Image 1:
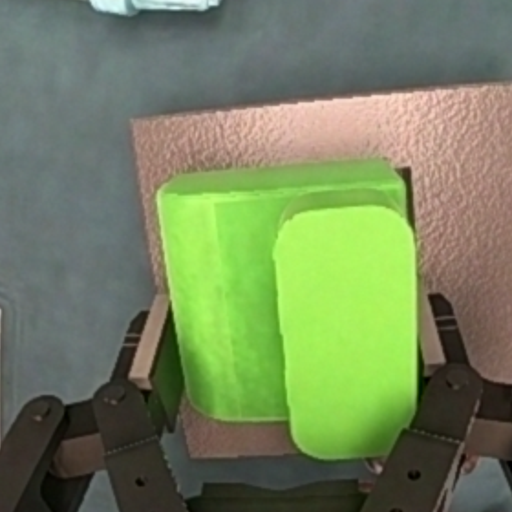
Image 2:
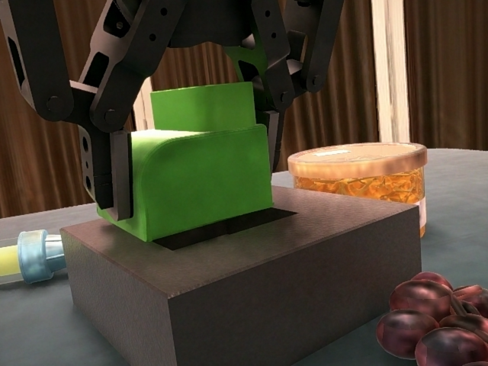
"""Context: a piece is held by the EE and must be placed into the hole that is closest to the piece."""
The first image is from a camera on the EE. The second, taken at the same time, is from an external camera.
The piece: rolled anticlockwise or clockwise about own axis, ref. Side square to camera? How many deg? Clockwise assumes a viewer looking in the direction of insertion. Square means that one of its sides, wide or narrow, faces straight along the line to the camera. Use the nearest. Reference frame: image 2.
anticlockwise, 25.4 deg

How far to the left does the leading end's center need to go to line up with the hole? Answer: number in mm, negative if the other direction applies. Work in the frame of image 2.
-9.5

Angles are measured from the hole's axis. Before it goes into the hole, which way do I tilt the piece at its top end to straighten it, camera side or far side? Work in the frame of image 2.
Far side

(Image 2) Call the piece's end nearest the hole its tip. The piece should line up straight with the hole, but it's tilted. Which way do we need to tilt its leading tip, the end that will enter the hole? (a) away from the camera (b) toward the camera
b

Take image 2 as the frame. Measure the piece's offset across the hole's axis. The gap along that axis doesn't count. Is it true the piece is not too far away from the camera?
No

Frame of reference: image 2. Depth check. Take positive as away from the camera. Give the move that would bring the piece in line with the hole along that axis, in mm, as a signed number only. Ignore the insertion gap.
-1.7

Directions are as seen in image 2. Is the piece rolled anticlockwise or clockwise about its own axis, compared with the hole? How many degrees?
clockwise, 1.2 deg

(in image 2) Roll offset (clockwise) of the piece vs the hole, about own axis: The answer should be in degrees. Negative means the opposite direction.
1.2
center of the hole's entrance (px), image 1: [316, 277]
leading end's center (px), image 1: [289, 266]
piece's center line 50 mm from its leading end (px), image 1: [278, 337]
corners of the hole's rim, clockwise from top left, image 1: [202, 186], [411, 166], [420, 358], [229, 374]
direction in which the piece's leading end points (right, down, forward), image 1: [0.06, -0.19, 0.98]
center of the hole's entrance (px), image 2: [203, 219]
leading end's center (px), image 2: [182, 210]
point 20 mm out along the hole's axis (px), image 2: [198, 178]
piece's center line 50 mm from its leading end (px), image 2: [169, 105]
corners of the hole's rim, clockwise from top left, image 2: [114, 225], [223, 197], [299, 212], [174, 251]
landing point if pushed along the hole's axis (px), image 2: [184, 221]
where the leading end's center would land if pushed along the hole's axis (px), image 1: [290, 261]
